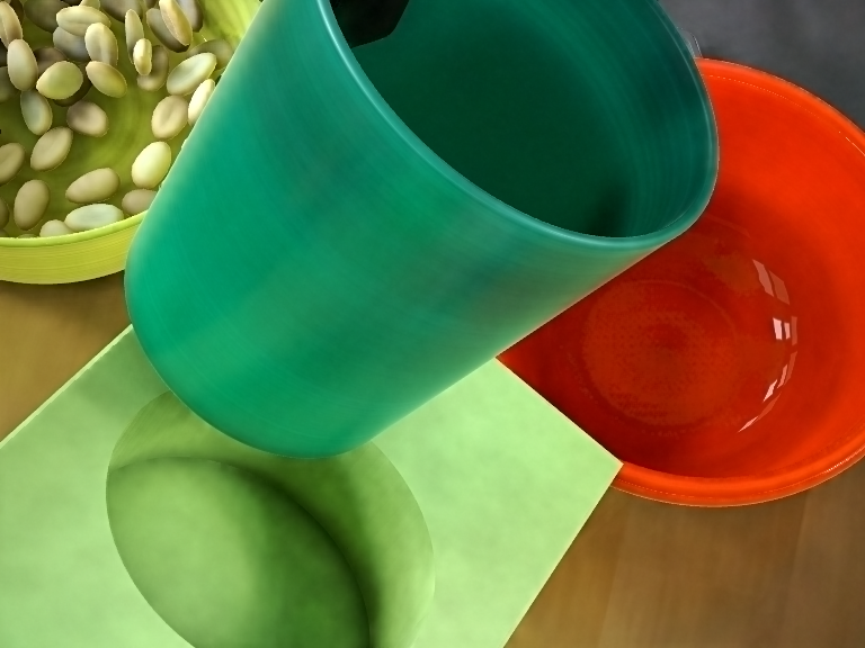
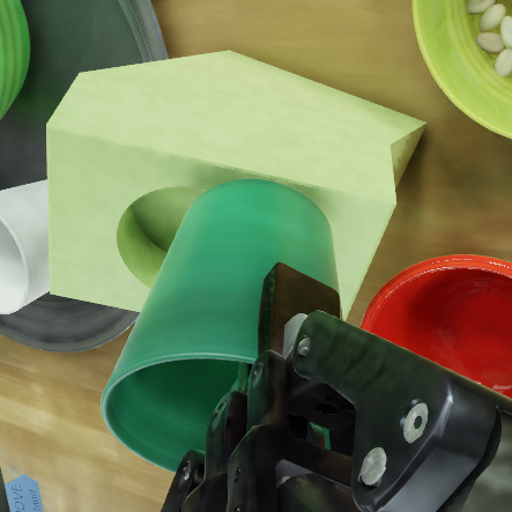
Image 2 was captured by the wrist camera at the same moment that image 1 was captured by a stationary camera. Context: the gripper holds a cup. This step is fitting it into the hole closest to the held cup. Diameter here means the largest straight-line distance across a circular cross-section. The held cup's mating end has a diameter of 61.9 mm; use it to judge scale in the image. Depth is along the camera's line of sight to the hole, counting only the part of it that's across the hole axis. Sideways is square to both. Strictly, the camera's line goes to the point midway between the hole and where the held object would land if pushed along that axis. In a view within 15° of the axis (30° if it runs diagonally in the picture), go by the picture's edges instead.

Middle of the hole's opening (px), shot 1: (276, 526)
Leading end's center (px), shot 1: (262, 326)
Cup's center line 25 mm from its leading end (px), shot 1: (332, 249)
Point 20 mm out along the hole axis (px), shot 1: (326, 464)
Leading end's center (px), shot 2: (257, 234)
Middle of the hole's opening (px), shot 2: (191, 249)
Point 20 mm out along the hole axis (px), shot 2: (183, 282)
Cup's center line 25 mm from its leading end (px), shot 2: (250, 283)
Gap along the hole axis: 11.9 mm
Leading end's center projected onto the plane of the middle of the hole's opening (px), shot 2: (260, 214)
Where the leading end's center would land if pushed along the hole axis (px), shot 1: (235, 364)

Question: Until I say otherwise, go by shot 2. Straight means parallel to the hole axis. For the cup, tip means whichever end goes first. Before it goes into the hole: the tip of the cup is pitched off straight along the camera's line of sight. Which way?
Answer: Toward the lens

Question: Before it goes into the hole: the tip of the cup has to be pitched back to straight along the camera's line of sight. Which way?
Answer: Away from the lens

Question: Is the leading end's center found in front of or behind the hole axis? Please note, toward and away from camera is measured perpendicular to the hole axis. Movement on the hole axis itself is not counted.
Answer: In front

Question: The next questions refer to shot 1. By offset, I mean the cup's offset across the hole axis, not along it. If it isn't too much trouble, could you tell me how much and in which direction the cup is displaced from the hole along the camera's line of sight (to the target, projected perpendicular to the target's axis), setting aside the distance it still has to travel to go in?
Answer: 25.6 mm away from the camera

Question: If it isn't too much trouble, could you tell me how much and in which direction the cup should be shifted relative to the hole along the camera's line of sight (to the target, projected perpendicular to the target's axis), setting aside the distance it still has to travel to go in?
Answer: 25.6 mm toward the camera
